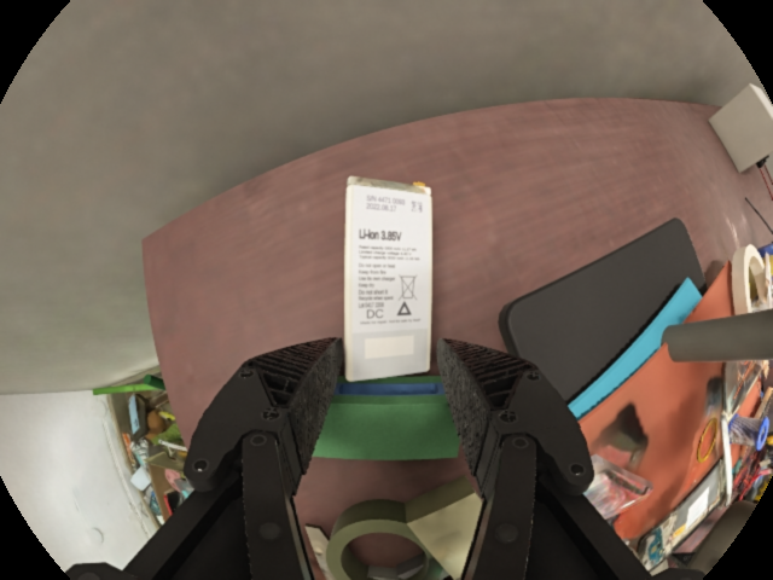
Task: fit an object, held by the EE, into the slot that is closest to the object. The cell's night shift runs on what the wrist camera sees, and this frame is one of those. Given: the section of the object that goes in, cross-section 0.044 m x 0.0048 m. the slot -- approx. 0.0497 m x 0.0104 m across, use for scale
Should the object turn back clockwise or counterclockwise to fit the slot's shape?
clockwise
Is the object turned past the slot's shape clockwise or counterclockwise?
counterclockwise
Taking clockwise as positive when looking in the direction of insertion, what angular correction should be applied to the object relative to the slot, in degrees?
24°
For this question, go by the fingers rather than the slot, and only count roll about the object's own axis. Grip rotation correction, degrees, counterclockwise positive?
-23°
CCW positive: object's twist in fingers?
+23°
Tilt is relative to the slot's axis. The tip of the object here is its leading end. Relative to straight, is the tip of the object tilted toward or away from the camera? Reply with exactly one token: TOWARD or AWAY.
TOWARD
